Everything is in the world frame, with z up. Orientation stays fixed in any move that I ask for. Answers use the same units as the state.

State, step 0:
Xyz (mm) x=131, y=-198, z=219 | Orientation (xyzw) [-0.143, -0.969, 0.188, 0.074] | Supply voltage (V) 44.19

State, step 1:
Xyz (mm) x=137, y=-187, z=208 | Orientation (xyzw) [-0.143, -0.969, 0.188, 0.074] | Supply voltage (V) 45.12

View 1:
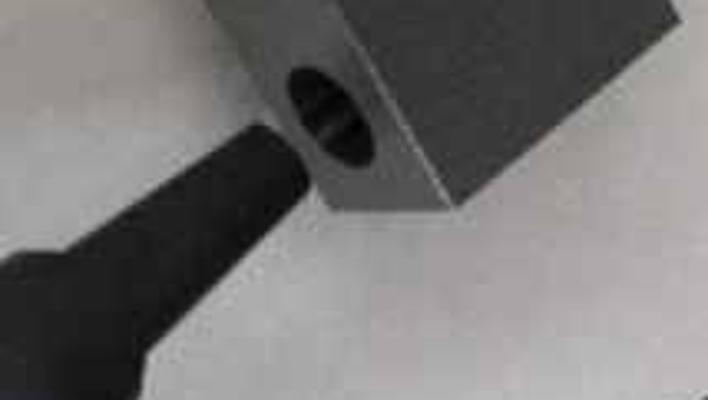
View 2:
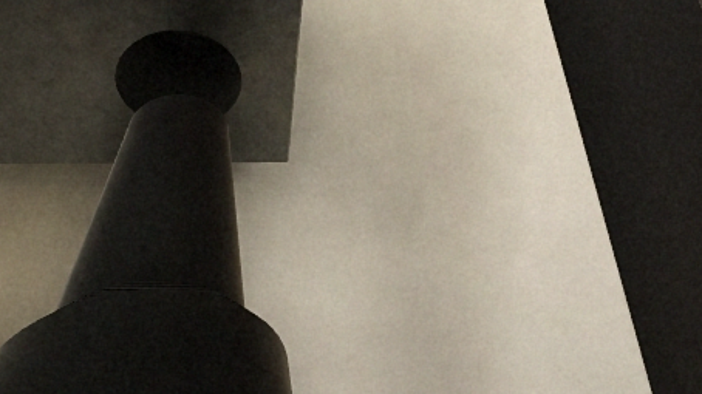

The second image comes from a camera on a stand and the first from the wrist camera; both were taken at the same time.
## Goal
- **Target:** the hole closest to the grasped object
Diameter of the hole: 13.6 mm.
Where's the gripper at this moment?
x=137, y=-187, z=208
